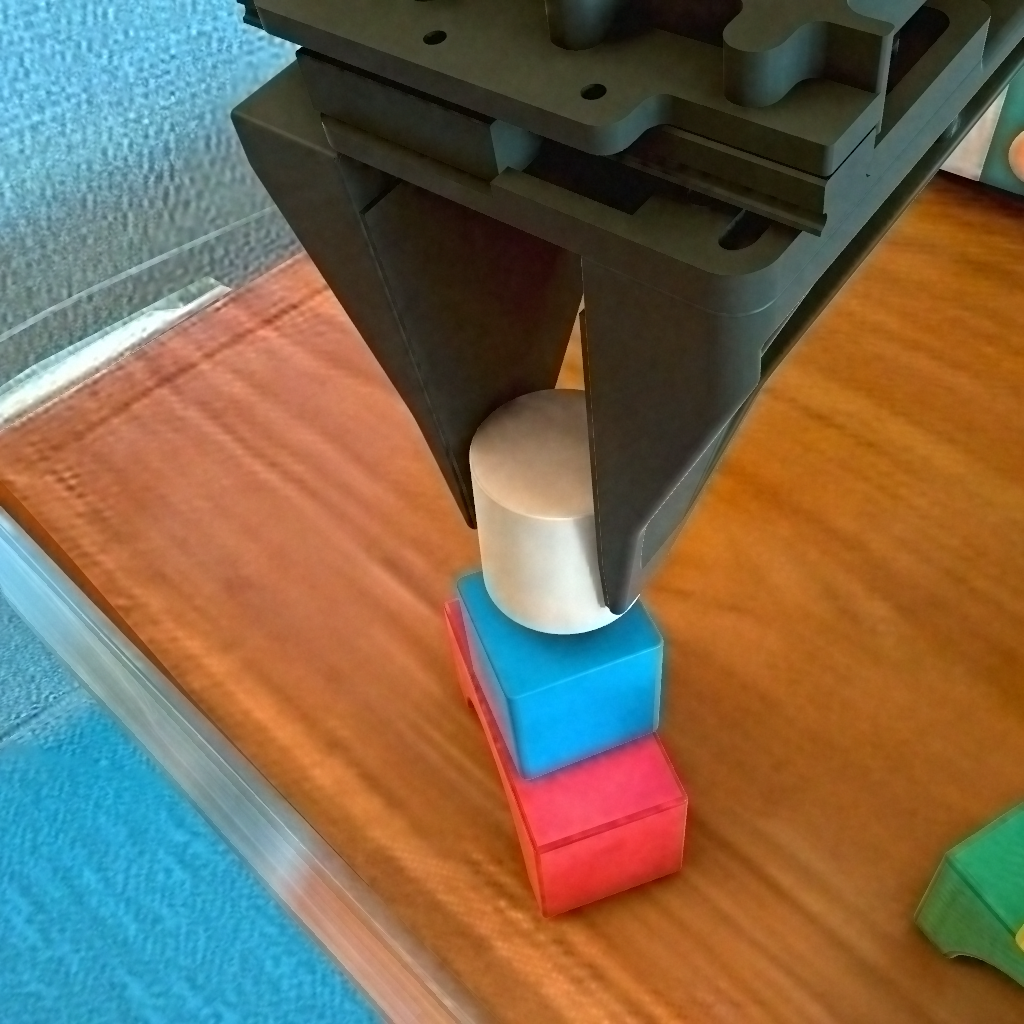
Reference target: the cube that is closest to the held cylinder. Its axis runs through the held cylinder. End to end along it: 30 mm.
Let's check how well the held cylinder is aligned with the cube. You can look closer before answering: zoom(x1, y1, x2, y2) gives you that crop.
zoom(390, 410, 770, 790)
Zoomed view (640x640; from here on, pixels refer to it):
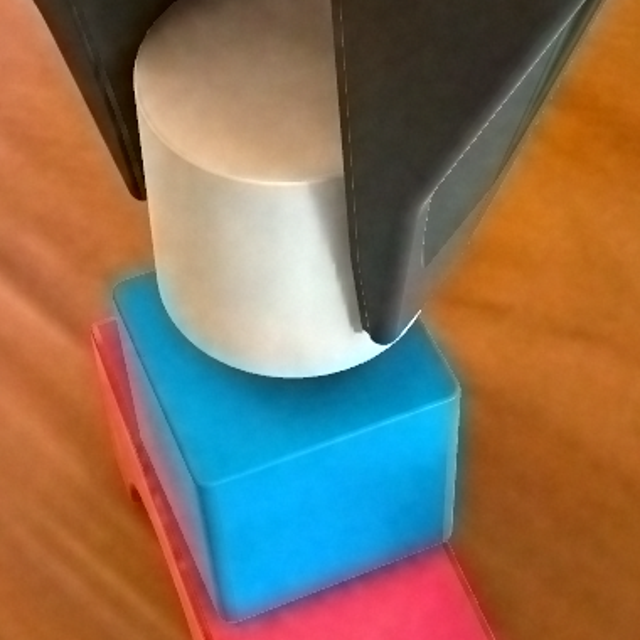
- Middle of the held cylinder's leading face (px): (293, 267)
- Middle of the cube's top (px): (280, 337)
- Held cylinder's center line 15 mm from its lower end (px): (290, 172)
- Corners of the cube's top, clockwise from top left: (105, 283), (353, 199), (466, 393), (197, 492)
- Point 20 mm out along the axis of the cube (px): (271, 217)
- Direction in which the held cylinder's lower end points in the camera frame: [0.06, 0.66, 0.75]
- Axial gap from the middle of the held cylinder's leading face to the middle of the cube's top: 8.5 mm
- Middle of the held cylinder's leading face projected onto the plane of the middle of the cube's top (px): (296, 316)

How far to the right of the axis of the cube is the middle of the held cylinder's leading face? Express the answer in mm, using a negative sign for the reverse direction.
1.9

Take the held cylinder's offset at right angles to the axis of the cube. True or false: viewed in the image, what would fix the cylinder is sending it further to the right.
False

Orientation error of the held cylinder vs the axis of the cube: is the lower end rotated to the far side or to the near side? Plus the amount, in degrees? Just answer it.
0°

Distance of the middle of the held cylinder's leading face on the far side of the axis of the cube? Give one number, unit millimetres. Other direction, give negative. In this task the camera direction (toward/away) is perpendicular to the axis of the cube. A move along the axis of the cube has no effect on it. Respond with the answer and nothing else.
2.6
